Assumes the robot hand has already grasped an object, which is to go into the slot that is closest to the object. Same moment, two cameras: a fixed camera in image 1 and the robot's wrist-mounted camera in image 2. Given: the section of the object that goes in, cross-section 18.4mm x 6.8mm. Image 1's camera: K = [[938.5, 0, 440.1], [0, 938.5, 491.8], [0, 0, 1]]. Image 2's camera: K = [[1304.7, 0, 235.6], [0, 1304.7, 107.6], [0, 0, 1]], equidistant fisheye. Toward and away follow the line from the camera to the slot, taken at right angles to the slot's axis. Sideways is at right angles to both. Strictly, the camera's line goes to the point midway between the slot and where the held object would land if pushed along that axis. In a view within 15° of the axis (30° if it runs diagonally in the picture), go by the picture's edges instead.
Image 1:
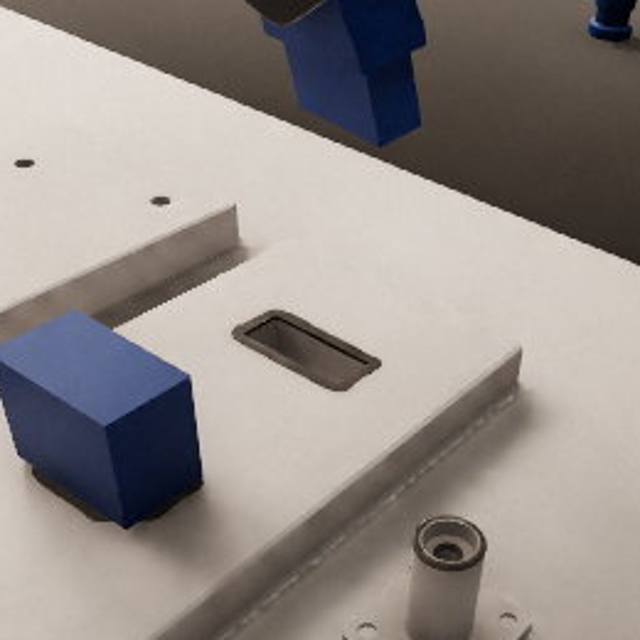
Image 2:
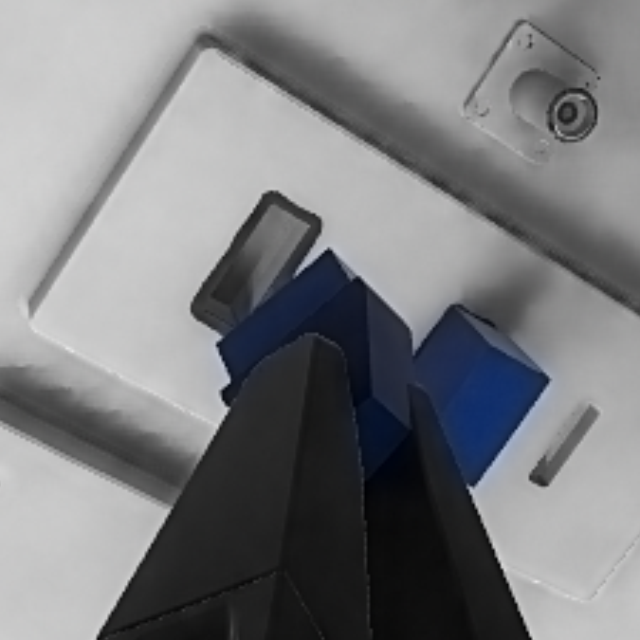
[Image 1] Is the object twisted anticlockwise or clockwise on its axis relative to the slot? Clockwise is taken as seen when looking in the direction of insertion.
clockwise
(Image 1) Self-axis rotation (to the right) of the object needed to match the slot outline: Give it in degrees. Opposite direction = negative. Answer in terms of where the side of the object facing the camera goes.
15
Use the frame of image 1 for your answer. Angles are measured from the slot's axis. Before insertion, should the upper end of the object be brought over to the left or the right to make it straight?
right
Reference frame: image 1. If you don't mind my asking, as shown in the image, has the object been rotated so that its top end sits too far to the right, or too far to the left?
Its top end sits 13° too far to the left.
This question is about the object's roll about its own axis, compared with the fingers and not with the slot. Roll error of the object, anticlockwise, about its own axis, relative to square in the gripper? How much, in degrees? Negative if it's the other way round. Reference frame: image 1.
-13
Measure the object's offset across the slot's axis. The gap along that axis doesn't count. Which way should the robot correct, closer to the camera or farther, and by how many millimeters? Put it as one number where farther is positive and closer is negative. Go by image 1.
-2.2 mm
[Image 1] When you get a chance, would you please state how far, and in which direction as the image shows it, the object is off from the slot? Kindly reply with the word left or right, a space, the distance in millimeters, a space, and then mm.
right 7.4 mm
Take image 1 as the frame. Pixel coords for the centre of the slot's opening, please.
(305, 348)
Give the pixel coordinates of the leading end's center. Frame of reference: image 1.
(358, 115)
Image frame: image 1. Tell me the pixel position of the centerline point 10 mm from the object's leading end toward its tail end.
(342, 37)
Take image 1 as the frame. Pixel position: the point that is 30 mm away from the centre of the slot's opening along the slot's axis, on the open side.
(301, 158)
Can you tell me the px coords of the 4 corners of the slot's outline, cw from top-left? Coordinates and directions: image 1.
(242, 333), (275, 314), (370, 363), (337, 385)
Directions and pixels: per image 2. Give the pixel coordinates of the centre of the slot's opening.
(256, 268)
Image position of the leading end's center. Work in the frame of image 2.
(288, 311)
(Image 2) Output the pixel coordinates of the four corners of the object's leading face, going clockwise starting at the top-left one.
(214, 344), (329, 247), (360, 278), (248, 373)
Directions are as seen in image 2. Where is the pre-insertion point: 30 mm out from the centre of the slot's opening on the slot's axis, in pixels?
(302, 345)
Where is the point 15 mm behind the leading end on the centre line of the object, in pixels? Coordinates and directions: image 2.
(326, 383)
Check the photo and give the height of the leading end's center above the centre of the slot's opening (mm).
35.1
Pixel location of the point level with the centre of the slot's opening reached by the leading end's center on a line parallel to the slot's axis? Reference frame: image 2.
(235, 224)
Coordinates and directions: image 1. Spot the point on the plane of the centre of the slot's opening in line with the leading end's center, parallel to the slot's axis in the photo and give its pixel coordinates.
(353, 341)
